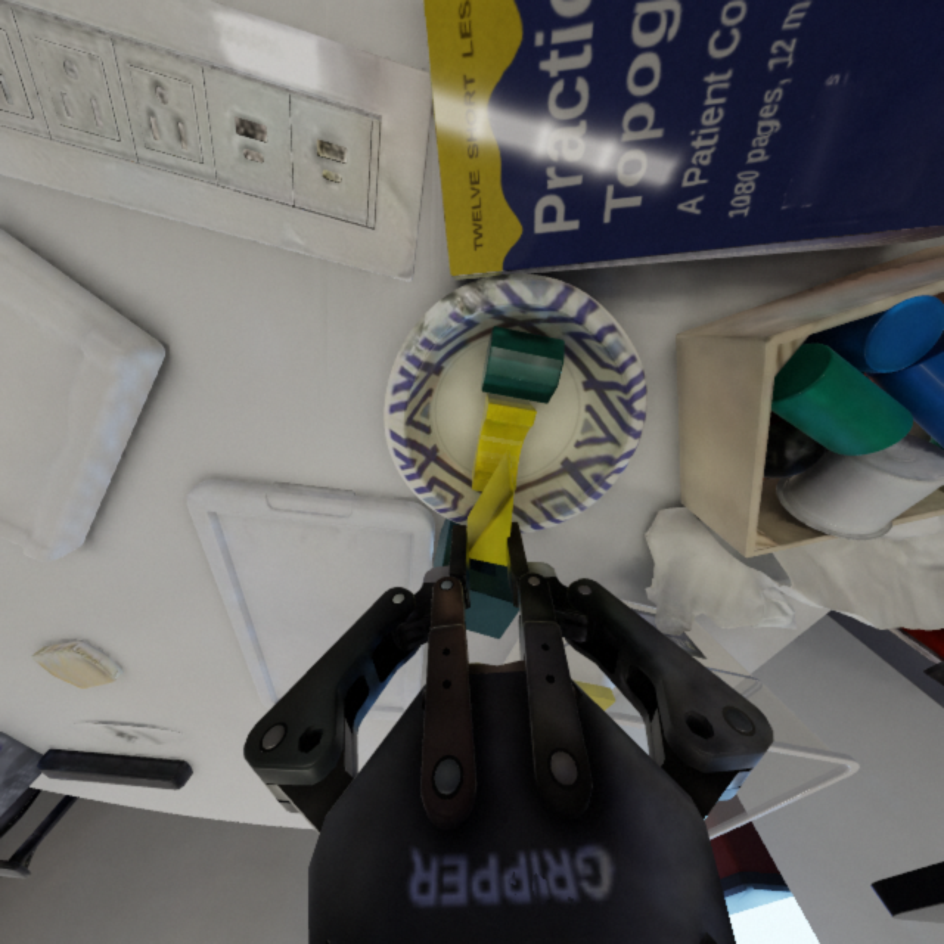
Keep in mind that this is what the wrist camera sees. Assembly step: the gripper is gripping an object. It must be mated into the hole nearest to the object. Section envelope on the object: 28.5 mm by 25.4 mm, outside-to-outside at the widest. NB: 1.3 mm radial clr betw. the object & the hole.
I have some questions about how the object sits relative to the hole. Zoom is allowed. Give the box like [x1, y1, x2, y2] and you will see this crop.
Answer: [370, 440, 590, 660]
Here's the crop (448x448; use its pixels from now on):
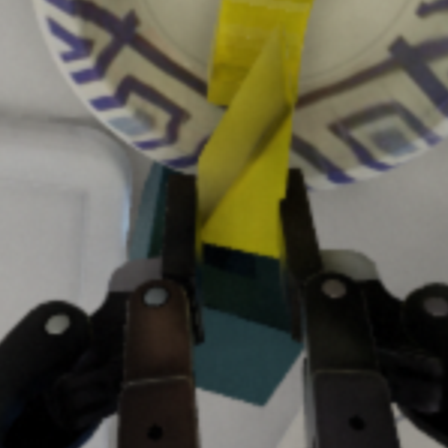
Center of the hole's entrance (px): (214, 230)
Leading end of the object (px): (236, 206)
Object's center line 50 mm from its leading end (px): (315, 97)
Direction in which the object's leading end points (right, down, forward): [-0.35, 0.68, 0.65]
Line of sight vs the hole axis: 51°
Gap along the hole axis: 18.3 mm
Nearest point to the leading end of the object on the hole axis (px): (236, 188)
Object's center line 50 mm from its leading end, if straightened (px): (310, 65)

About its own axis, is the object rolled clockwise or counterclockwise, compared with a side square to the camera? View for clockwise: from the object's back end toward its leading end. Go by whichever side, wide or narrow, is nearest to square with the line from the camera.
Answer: Counterclockwise

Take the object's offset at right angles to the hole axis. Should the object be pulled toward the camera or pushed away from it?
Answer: pushed

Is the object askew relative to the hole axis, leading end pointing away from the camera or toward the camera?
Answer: Away

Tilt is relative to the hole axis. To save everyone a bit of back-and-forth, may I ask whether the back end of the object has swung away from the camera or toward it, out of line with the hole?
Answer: Toward

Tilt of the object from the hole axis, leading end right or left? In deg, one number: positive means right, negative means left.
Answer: -5

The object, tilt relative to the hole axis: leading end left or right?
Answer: Left
